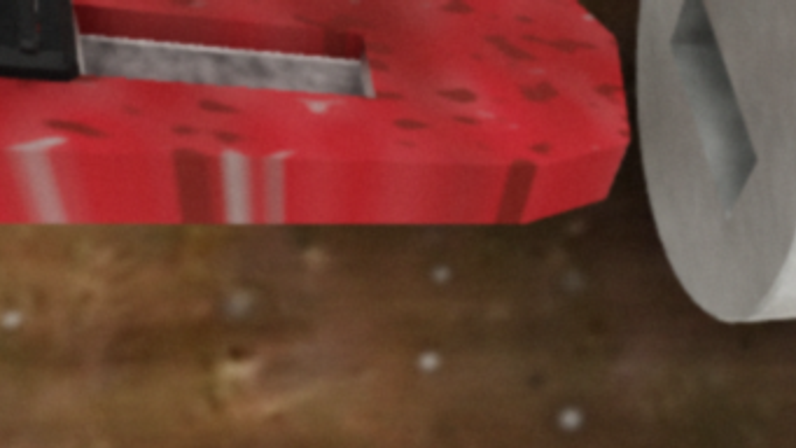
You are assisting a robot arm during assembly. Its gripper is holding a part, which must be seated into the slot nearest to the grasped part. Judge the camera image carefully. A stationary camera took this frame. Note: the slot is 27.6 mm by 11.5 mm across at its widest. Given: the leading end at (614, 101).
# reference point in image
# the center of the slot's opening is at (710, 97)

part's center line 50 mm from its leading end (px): (108, 58)
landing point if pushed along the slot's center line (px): (705, 104)
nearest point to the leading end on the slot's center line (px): (618, 94)
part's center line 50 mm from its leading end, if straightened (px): (114, 86)

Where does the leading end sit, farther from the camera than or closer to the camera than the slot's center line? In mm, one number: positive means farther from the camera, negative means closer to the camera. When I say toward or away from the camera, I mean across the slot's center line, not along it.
2

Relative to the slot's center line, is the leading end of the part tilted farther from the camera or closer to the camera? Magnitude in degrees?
farther, 2°

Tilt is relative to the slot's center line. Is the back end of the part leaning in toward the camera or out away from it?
toward

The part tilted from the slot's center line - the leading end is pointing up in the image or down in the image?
down

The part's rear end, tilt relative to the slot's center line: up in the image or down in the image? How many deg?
up, 3°
